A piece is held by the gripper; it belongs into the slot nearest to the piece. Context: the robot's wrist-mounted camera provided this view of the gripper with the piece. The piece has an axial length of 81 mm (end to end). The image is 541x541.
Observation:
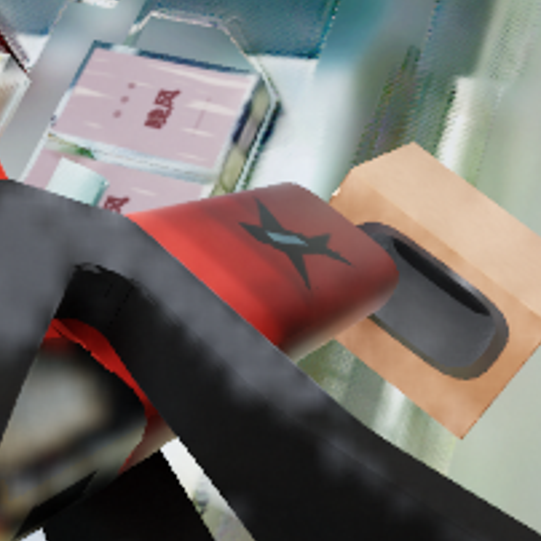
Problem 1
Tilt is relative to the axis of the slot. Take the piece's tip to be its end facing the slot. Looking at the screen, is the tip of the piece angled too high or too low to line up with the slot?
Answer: Too low
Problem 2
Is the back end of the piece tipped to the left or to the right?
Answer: left
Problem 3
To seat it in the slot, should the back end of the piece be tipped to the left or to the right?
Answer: right
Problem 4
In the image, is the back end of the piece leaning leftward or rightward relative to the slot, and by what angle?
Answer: Leftward, 3.6°
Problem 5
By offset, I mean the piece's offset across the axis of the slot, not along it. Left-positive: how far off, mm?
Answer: 9.2 mm
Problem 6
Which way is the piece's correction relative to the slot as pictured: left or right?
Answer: Right
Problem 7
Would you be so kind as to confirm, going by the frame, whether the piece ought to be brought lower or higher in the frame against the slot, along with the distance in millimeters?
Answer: Lower, 11.7 mm
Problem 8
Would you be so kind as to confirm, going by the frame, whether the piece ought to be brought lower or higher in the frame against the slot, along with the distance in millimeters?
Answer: Lower, 11.7 mm
